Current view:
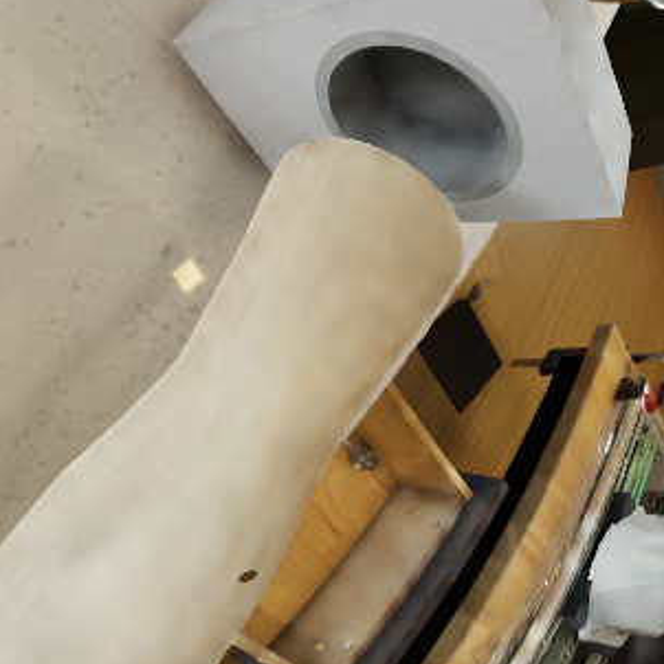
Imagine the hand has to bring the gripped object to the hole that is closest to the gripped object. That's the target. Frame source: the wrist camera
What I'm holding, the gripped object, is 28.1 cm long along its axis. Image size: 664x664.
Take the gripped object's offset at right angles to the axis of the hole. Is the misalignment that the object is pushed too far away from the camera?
Yes

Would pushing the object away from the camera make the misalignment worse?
Yes

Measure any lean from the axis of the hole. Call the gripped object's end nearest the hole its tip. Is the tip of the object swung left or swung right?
It's swung right.
